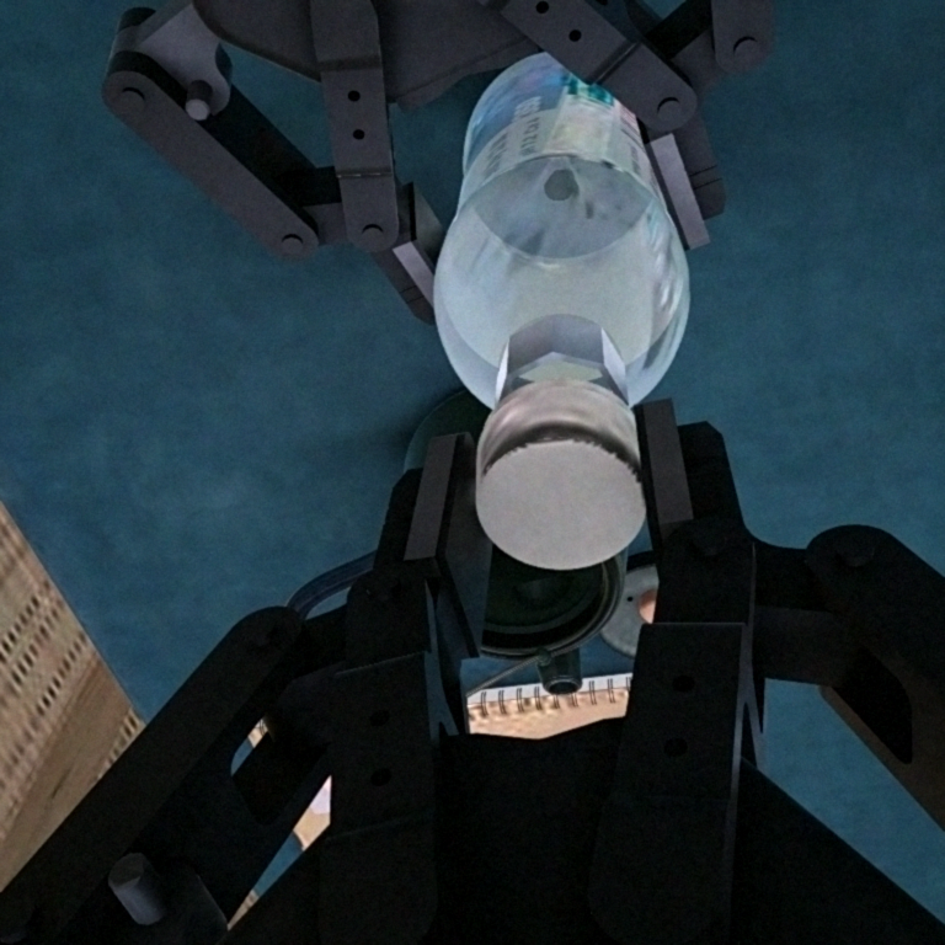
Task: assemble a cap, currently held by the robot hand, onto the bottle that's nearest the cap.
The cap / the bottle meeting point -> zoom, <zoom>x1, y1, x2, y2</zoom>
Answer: <zoom>400, 280, 670, 550</zoom>
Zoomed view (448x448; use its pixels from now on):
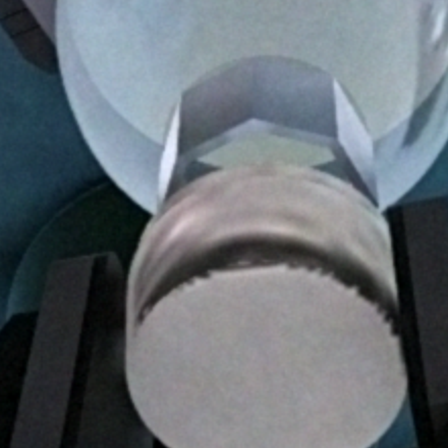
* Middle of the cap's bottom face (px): (266, 273)
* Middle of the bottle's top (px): (265, 217)
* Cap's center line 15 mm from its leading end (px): (267, 355)
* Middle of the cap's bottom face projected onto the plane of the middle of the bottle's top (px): (266, 245)

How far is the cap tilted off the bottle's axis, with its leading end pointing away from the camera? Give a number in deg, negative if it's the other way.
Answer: -1

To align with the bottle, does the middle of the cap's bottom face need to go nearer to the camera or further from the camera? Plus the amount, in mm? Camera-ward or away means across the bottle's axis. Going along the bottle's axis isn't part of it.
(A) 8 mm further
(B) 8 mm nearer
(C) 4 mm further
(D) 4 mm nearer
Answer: D

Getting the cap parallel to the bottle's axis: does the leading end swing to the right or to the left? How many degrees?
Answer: 0°
